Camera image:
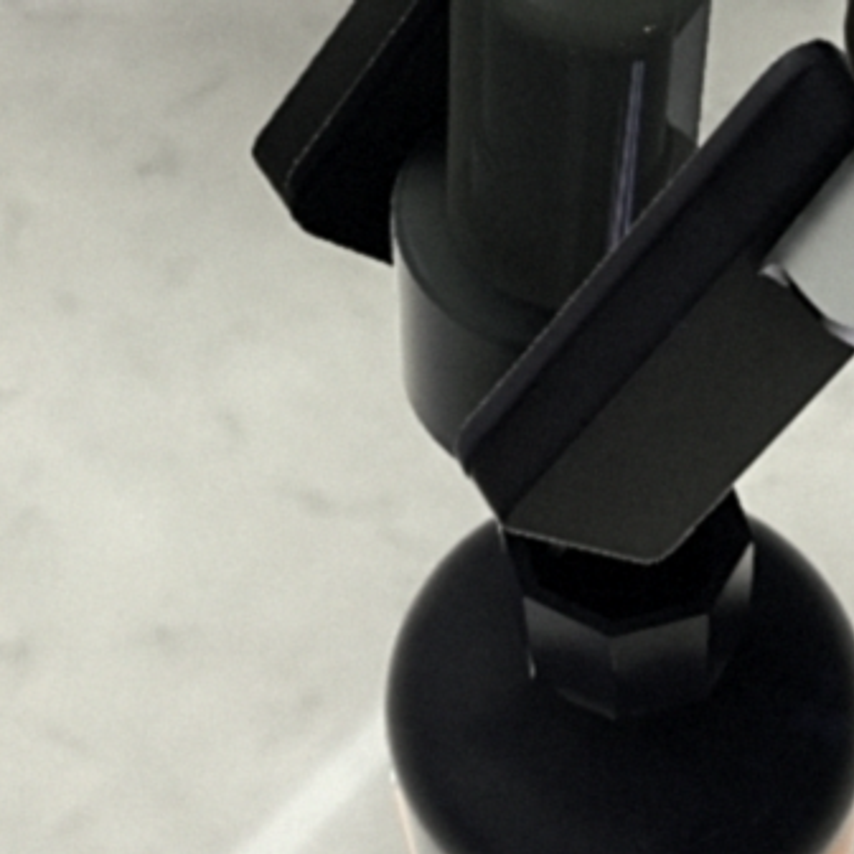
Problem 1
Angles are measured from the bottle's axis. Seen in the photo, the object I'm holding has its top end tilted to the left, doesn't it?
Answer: No
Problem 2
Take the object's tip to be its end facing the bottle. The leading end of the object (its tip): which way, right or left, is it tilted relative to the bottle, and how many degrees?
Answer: Left, 5°
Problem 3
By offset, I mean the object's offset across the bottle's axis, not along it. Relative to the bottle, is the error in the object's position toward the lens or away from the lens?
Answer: Away from the lens
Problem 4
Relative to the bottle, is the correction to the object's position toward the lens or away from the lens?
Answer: Toward the lens
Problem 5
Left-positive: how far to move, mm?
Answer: -4.5 mm
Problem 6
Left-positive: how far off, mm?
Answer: 4.5 mm
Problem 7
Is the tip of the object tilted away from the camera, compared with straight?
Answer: No
